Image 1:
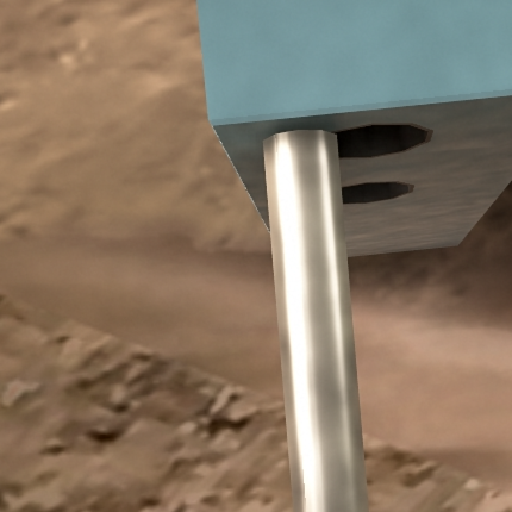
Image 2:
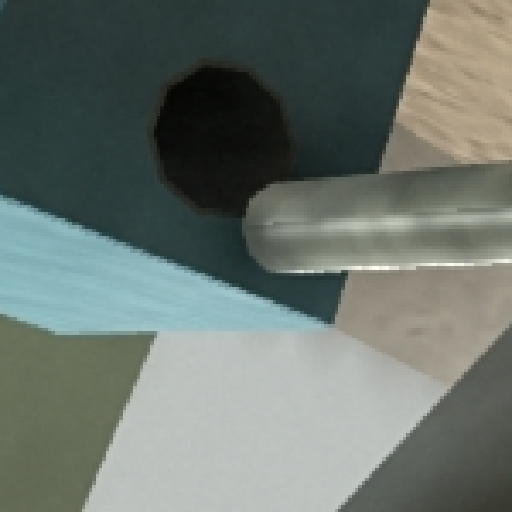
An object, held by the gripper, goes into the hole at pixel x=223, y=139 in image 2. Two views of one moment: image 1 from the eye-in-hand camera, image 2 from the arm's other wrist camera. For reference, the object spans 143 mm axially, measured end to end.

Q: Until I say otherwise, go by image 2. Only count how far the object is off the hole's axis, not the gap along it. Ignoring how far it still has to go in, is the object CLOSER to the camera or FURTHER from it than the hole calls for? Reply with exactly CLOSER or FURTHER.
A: FURTHER
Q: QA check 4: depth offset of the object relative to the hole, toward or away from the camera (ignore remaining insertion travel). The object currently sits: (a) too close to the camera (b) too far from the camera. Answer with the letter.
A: b
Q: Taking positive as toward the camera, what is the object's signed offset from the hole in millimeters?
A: -4.9 mm
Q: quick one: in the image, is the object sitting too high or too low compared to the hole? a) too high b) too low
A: b
